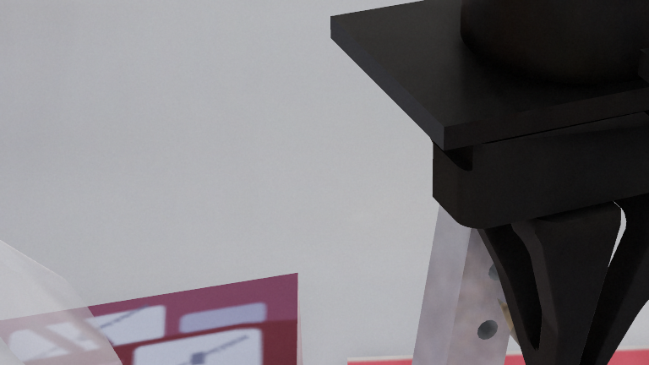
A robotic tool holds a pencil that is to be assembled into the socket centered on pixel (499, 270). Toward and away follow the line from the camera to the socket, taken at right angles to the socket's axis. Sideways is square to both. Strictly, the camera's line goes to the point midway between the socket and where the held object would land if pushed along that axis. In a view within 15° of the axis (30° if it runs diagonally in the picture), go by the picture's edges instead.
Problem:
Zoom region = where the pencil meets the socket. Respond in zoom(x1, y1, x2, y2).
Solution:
zoom(440, 245, 560, 365)
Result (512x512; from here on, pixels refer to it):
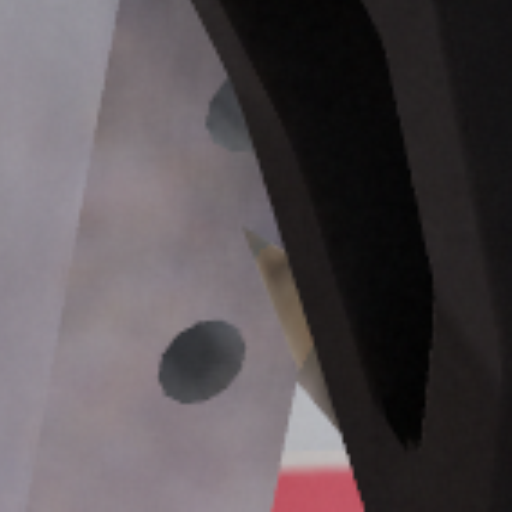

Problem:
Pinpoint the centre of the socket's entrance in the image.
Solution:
[250, 108]

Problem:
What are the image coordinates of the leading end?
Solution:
[241, 225]

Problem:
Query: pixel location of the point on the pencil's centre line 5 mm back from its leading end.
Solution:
[275, 266]

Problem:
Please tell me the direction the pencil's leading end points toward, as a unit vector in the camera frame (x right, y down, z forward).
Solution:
[-0.38, -0.48, 0.79]

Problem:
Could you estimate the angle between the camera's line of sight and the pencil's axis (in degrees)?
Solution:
44

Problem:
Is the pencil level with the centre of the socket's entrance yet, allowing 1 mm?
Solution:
Yes

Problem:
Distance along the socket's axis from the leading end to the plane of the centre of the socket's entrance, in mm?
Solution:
0.4 mm

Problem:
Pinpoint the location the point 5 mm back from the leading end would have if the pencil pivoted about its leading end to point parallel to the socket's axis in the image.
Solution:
[276, 263]

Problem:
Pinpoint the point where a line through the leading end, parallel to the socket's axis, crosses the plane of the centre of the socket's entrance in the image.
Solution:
[238, 222]

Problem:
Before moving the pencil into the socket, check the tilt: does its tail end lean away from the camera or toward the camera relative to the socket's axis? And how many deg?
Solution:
2° away

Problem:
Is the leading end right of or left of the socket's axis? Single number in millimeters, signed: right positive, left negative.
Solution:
-5.6

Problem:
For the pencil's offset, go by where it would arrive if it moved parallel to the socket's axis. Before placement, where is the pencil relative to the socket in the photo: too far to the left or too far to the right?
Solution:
It's too far to the left.

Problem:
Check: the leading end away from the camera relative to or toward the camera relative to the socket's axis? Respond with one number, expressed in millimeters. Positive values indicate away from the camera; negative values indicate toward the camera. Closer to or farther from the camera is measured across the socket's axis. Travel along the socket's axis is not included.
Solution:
+6.6

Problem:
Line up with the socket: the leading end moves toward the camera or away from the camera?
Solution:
Toward
